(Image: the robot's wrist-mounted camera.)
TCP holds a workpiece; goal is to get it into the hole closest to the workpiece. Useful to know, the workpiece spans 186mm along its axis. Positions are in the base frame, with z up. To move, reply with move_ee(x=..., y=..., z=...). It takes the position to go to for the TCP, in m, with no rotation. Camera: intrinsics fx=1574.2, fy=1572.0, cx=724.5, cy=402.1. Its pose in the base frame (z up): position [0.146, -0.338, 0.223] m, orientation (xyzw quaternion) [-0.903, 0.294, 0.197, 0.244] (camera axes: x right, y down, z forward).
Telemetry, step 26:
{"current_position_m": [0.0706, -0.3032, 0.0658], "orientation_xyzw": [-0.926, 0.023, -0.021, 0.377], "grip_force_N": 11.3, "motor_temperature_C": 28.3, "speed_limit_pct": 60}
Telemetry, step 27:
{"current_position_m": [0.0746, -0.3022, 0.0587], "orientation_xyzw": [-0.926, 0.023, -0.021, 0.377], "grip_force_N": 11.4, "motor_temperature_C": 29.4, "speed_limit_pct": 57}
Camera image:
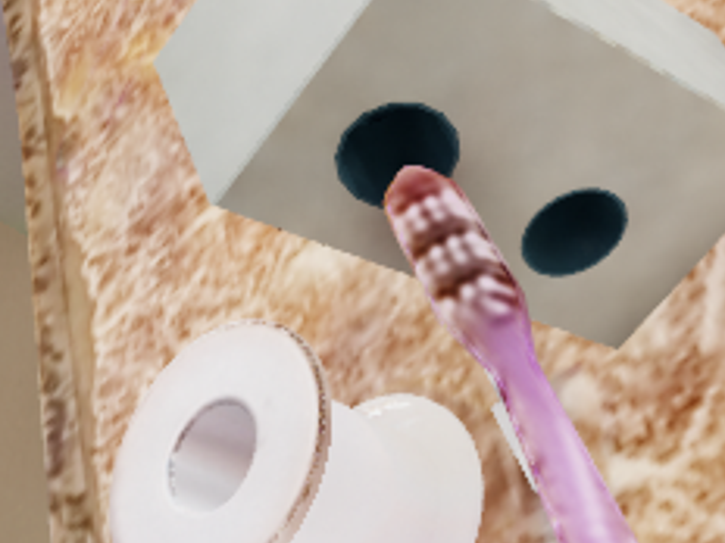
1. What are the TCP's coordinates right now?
[0.0746, -0.3022, 0.0587]
